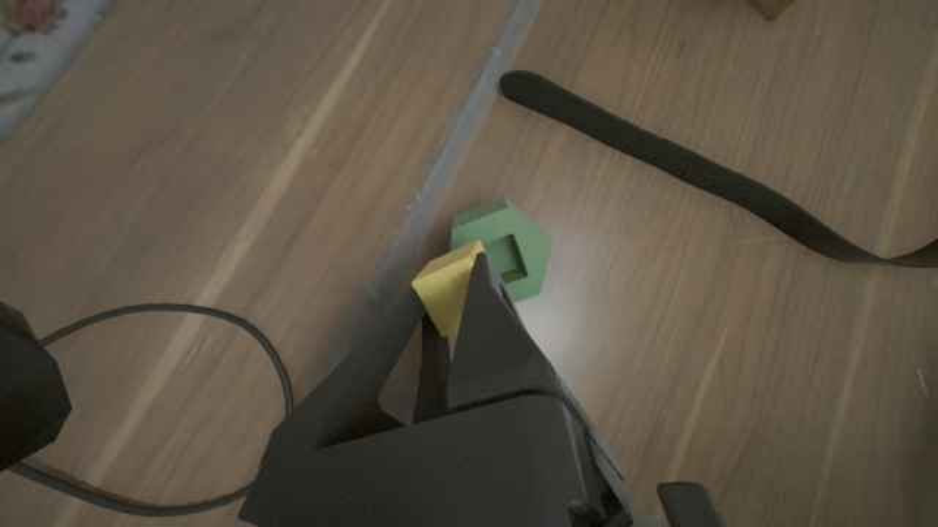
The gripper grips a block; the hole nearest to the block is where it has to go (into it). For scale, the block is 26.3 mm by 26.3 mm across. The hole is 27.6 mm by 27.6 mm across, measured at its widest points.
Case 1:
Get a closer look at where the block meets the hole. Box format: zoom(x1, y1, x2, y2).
zoom(390, 180, 600, 390)
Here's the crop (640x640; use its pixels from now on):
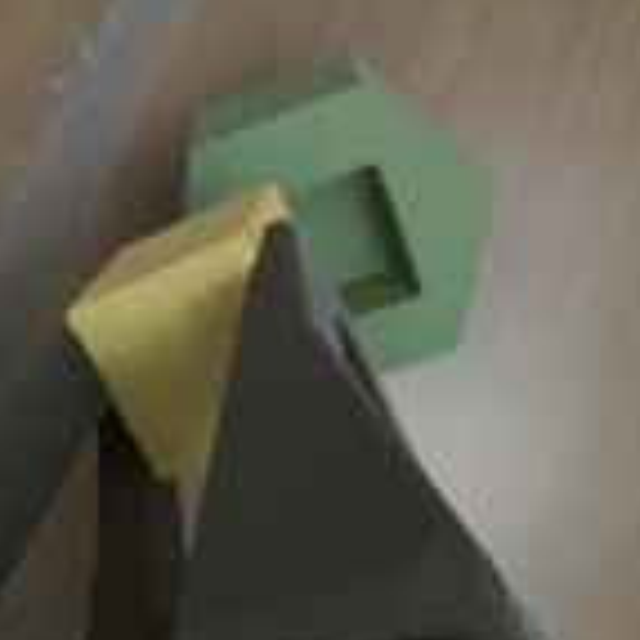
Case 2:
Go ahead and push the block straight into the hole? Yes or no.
No. Swing the block's back end 9 degrees to the right and 5 degrees further from the camera, pivoting on its leading end. Turn it 6 degrees clockwise, as seen from its back end. Shift the block 16 mm to the right and 9 mm further from the camera. Then guide it straight in.
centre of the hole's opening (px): x=328, y=255
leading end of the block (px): x=235, y=291
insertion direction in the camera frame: [0.02, -0.39, 0.92]
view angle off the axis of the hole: 23 degrees
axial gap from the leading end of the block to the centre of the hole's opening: 31 mm
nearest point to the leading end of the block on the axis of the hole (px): x=341, y=335
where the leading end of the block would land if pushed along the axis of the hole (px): x=239, y=217
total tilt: 10 degrees
